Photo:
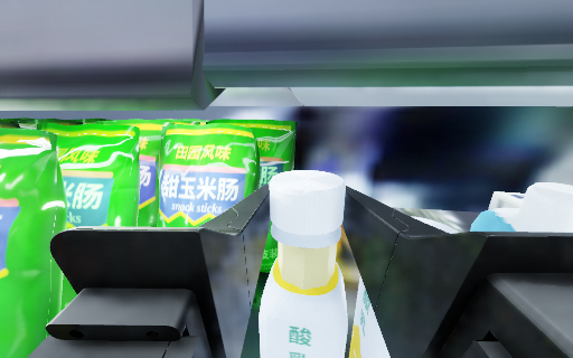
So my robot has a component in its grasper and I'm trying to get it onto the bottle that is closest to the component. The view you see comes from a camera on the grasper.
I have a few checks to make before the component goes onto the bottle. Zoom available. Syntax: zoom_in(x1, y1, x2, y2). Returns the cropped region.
zoom_in(230, 140, 360, 270)
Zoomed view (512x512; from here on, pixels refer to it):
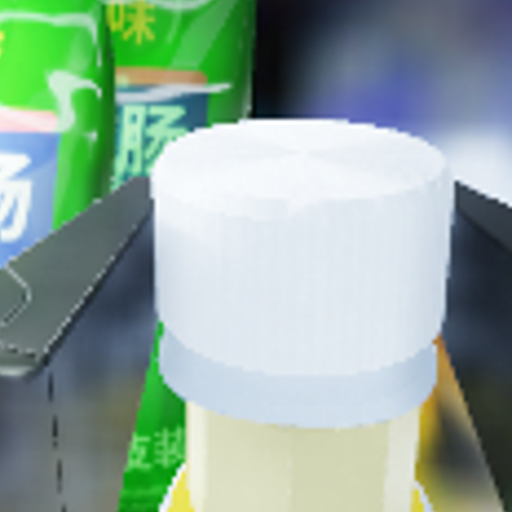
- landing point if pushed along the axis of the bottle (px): (295, 361)
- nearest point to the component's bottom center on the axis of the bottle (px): (303, 344)
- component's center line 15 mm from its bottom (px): (299, 238)
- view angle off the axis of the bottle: 59°
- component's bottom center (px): (296, 343)
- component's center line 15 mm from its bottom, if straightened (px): (300, 239)
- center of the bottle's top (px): (302, 362)
